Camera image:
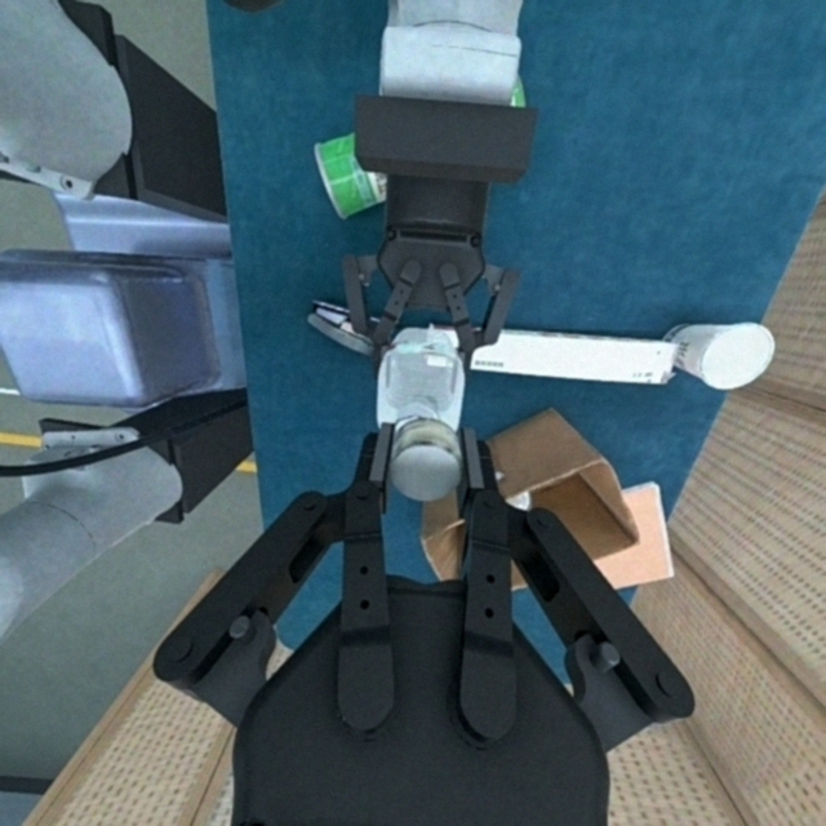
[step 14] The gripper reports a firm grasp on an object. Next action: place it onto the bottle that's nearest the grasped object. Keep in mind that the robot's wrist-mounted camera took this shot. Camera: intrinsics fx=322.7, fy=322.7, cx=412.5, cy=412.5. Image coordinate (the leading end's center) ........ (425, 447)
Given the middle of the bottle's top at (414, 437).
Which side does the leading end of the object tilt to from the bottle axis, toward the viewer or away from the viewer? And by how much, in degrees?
Toward, 3°
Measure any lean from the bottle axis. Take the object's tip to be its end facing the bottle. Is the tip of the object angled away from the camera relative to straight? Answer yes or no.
no
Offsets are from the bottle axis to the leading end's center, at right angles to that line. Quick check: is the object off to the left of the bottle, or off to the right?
It's off to the right.
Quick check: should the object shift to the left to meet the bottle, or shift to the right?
It should shift to the left.
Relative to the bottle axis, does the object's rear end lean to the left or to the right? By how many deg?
Right, 1°
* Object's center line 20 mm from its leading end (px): (425, 471)
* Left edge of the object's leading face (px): (391, 446)
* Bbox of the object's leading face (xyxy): [392, 417, 459, 475]
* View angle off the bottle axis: 26°
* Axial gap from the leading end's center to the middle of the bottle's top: 10 mm
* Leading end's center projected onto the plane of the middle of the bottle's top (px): (425, 438)
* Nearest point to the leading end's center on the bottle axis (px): (413, 447)
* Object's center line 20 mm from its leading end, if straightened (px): (425, 469)
